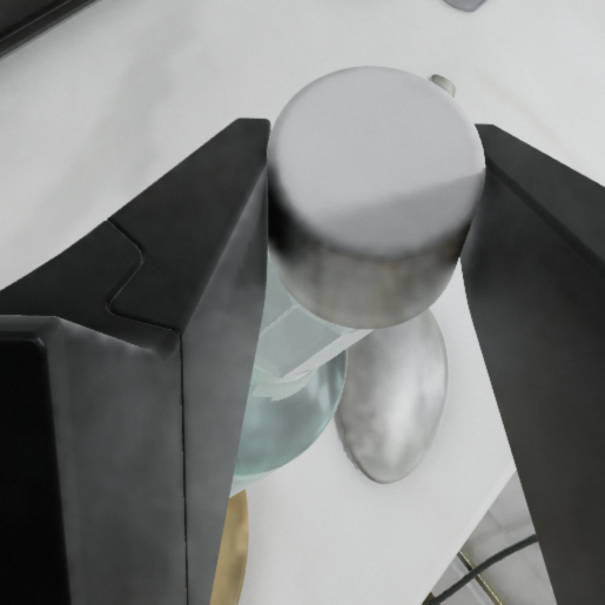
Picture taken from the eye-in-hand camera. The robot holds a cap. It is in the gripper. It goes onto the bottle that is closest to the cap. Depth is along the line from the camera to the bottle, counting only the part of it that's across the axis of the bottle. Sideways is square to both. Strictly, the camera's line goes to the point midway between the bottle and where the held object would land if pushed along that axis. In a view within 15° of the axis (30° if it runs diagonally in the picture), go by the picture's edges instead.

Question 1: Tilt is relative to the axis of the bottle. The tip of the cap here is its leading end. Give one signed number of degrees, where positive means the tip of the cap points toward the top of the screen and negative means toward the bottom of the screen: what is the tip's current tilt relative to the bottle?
-15

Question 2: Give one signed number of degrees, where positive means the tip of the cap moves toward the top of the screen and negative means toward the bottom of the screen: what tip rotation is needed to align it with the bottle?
15

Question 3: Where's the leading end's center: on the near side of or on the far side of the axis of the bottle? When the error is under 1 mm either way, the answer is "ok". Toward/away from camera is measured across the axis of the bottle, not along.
ok

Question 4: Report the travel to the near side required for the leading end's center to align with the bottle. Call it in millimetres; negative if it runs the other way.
-0.2

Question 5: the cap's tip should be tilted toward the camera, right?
yes

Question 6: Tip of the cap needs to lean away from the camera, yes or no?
No
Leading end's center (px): (362, 236)
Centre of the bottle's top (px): (337, 265)
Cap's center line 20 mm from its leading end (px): (375, 157)
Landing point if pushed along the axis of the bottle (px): (332, 261)
